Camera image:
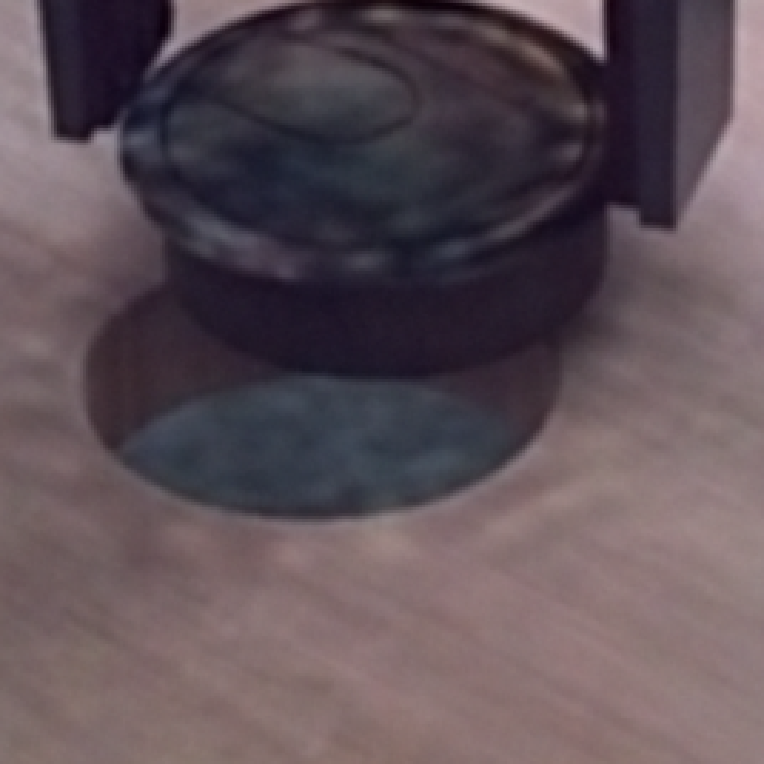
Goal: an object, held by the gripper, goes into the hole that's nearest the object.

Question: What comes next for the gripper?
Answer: Shift the object 6.6 mm left and 15.3 mm towards the camera. Then slide it straight in.
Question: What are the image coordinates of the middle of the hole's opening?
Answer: (319, 377)
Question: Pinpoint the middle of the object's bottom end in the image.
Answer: (387, 254)
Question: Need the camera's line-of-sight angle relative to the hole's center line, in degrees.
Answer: 55
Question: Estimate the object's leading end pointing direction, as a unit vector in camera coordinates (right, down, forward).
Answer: [0.02, 0.82, 0.58]
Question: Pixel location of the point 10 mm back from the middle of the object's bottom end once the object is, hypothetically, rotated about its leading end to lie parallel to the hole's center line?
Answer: (385, 167)
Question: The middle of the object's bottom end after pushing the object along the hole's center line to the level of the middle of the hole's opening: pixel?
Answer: (387, 282)
